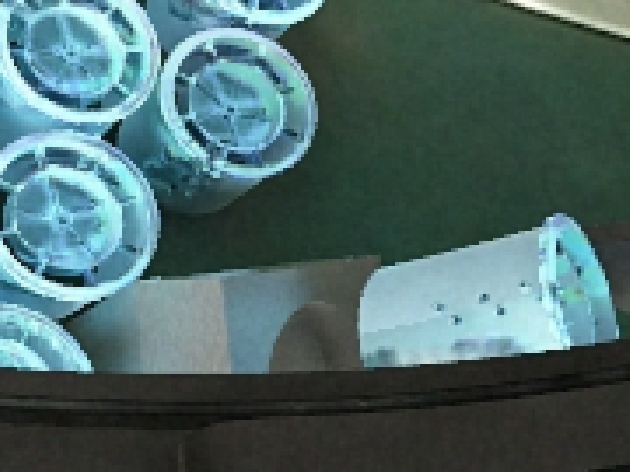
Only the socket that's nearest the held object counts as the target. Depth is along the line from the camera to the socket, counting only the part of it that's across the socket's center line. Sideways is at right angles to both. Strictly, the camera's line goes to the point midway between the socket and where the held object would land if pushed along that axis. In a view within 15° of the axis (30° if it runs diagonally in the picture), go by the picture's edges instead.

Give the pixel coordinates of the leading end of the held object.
(401,349)
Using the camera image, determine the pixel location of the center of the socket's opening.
(322,386)
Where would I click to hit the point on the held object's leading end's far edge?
(437,349)
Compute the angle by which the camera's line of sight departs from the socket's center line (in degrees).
56°
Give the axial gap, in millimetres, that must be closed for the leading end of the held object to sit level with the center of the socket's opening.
24.9 mm
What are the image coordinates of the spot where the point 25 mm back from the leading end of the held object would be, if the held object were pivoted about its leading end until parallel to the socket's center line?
(482,342)
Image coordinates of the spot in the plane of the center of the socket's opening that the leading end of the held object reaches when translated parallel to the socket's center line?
(326,353)
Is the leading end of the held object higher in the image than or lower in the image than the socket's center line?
Higher
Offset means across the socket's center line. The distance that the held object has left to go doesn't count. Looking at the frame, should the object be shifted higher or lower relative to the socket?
Lower
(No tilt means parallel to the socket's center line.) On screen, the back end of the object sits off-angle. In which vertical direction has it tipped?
Up
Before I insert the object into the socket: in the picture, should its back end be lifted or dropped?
Dropped
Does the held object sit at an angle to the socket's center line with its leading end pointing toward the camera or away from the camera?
Toward
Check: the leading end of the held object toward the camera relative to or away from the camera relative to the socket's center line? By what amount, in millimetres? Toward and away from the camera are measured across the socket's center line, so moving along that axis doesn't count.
Away, 2.1 mm
